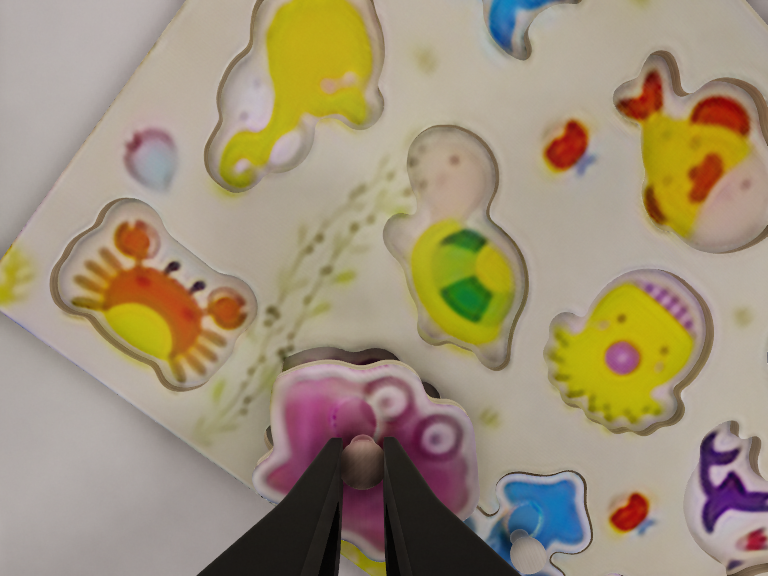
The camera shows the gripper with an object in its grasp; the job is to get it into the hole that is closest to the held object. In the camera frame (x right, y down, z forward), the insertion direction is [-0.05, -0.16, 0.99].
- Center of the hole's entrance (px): (360, 423)
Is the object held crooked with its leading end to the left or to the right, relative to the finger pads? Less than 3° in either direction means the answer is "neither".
neither
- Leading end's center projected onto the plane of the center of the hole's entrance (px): (368, 408)
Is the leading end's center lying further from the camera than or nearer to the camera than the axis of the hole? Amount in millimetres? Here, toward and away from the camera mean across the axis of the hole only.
5.5 mm nearer
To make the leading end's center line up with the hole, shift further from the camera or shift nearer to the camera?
Further
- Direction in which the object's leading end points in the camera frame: [-0.06, -0.16, 0.99]
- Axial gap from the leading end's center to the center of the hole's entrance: 27.1 mm
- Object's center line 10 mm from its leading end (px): (371, 472)
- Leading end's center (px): (370, 451)
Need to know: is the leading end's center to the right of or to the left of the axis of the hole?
Right
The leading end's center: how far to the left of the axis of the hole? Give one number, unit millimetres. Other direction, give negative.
-3.0
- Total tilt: 0°
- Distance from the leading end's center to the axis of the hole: 6.2 mm
